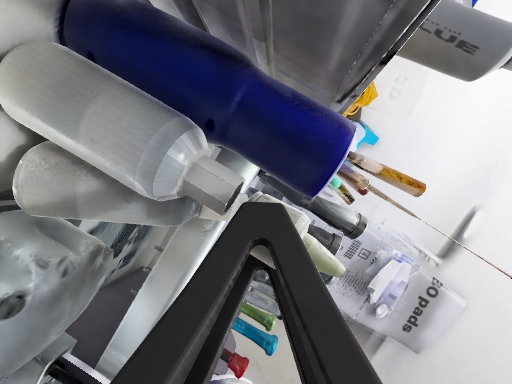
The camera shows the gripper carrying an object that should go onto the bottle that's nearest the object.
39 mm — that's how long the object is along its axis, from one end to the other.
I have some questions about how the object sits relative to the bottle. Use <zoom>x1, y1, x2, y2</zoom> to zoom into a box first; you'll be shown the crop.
<zoom>190, 130, 380, 320</zoom>
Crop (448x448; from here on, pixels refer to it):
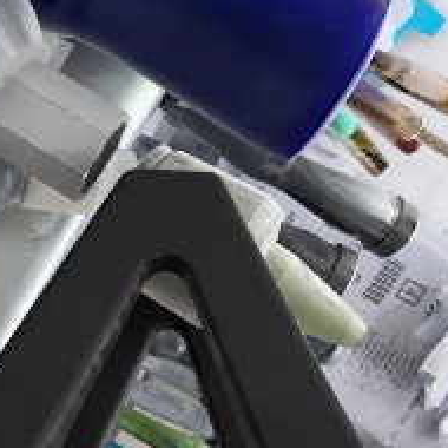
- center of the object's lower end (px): (136,205)
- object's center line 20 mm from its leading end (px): (244,265)
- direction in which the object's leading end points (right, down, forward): [-0.85, -0.43, 0.31]
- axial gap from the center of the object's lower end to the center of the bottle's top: 8.9 mm
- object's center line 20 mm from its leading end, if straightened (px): (240,268)
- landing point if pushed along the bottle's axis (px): (91,178)
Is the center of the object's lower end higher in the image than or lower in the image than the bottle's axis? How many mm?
lower, 4.0 mm
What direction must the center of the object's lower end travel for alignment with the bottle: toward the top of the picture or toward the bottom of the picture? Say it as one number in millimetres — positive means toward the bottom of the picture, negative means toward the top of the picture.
-4.0
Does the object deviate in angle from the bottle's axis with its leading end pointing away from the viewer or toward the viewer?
away
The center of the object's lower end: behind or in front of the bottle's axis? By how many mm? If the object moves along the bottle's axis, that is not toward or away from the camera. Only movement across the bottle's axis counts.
Unclear from this view: somewhere between 7.0 mm in front and 5.0 mm behind. I'd look again from closer, or from another side.
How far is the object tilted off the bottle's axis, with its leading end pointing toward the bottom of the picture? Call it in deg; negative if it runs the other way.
2
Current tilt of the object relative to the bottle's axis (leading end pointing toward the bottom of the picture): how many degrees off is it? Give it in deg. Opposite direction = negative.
2
